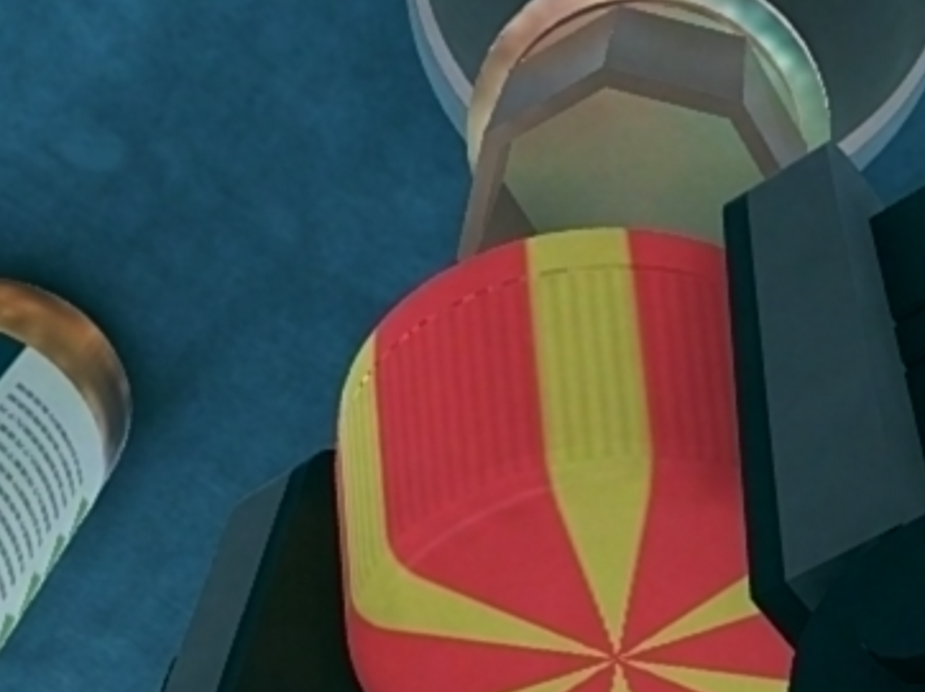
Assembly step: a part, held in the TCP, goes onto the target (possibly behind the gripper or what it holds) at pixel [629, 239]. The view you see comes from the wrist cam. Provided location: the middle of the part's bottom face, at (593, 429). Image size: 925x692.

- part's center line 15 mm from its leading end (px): (613, 616)
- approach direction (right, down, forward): [0.13, -0.52, 0.84]
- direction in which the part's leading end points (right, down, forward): [-0.04, -0.70, 0.72]
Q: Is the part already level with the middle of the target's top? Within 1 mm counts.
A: no
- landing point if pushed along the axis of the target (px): (623, 267)
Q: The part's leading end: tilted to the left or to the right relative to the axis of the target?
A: left
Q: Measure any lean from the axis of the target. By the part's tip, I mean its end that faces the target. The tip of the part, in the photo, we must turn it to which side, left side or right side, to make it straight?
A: right
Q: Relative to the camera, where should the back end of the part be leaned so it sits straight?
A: Toward the camera
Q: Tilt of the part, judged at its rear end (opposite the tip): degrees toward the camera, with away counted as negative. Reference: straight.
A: -11.4°
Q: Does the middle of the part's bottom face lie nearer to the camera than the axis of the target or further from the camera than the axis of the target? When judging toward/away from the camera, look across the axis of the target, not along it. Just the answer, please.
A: further
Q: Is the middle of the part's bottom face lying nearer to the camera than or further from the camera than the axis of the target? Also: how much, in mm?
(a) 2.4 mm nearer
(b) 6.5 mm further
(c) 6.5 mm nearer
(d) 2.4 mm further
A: d
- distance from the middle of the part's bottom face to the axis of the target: 2.4 mm
